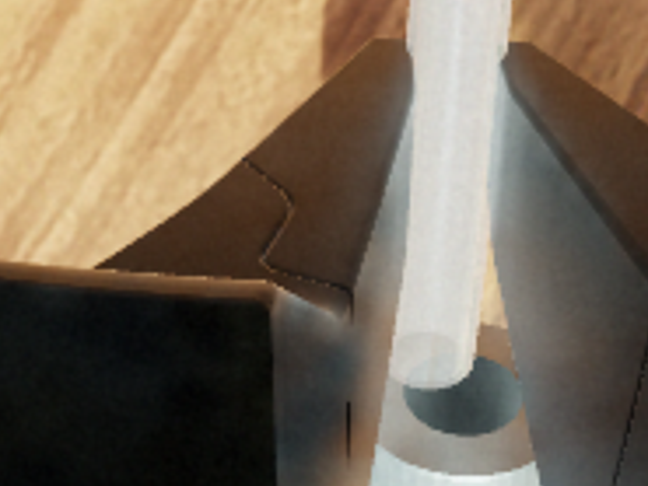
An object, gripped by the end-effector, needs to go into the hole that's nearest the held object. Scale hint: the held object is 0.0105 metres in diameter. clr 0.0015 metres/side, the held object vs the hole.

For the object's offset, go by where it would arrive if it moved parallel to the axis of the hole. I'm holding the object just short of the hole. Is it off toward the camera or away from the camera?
It's off away from the camera.
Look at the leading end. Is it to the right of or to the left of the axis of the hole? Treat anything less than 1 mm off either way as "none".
Left
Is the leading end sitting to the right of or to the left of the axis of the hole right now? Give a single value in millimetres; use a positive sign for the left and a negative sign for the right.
4.6
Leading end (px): x=427, y=356
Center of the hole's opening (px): x=463, y=393
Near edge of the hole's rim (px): x=458, y=435
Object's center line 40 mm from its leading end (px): x=456, y=55
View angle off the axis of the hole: 45 degrees
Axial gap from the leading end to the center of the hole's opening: 2.3 mm
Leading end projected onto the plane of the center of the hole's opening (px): x=425, y=370
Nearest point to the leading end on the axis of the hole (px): x=465, y=379
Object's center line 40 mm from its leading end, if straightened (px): x=457, y=54
